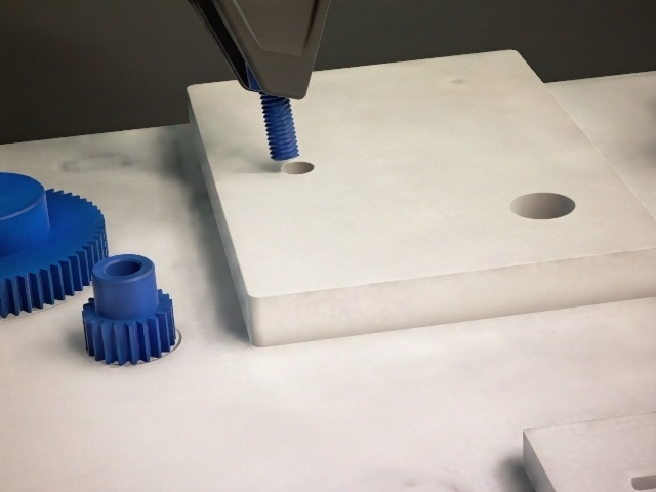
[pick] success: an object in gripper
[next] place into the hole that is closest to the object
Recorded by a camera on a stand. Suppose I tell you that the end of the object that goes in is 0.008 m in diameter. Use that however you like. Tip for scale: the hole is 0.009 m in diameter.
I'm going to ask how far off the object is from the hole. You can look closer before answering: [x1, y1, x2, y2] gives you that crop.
[220, 80, 350, 210]
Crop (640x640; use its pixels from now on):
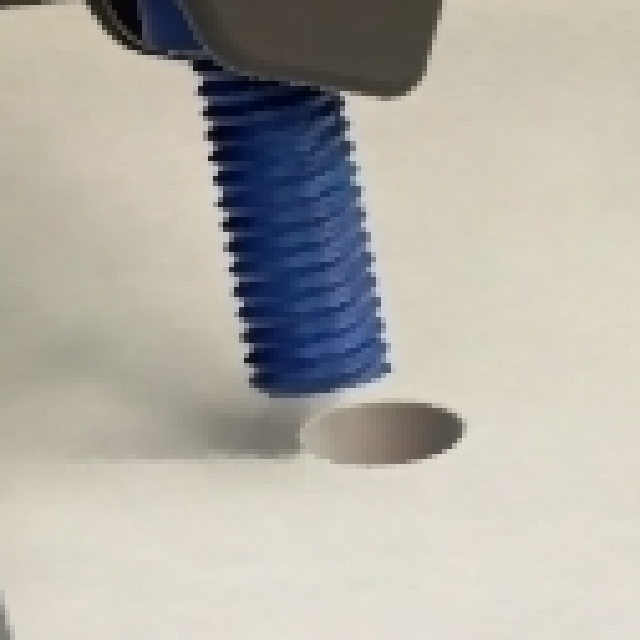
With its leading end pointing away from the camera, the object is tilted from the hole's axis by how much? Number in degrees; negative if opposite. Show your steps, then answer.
If it were straight, the object would be seen about 68° from end-on
It's seen about 78° from end-on
Its back end leans 78 - 68 = 10° further from the camera, so its leading end points nearer to the camera
Answer: -10
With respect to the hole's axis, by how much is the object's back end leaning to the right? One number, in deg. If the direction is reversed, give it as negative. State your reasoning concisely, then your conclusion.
Leading end at [321, 379]
10 mm back along its center line: [290, 205]
If it were straight, that would be at [309, 212]
The difference has a component of 17.9 px to the left
At about 18.24 px/mm, that's 17.9 / 18.24 = 1.0 mm
Its back end leans asin(1.0 / 10) = 6° that way, so its leading end points to the right
Answer: -6
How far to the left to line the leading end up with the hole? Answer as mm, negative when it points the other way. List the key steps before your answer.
Leading end at [321, 379], hole at [381, 431]
Gap along the axis ≈ 3.8 mm
Pushed straight in, it lands at [325, 443]
Its miss has a component of 56.3 px to the left
Scale that way ≈ 18.03 px/mm
Offset = 56.3 / 18.03 = 3.1 mm
Answer: -3.1
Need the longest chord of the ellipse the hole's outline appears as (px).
162
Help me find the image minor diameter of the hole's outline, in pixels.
61
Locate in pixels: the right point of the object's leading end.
[394, 367]
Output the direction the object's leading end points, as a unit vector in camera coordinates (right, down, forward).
[0.16, 0.95, 0.26]
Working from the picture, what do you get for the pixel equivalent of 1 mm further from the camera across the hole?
6.9
